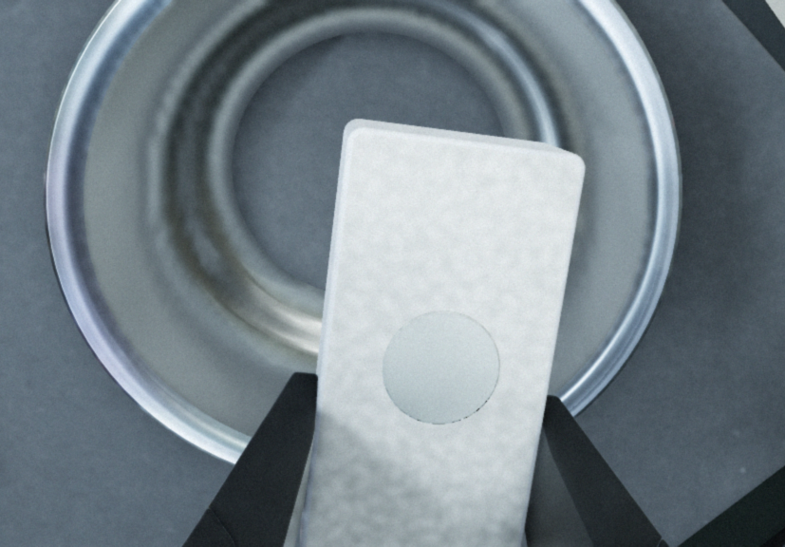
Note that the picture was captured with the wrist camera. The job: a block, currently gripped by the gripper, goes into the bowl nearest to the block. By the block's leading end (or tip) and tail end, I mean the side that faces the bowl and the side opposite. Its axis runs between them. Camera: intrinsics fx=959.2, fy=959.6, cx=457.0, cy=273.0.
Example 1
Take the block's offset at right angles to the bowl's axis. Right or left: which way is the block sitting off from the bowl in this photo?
right
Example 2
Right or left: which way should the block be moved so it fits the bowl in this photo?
left
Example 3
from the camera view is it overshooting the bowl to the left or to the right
to the right
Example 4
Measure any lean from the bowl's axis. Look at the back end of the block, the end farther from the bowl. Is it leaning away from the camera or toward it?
Toward it
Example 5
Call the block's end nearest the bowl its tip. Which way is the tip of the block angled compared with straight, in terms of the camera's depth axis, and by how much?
Away from the camera, 6°
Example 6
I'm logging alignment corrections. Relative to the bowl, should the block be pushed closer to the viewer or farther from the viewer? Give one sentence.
It should be pushed closer to the viewer.
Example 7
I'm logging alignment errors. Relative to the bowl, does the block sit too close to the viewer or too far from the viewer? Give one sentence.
It sits too far from the viewer.
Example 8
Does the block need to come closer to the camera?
Yes.
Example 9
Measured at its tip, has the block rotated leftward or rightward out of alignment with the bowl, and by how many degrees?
Leftward, 3°
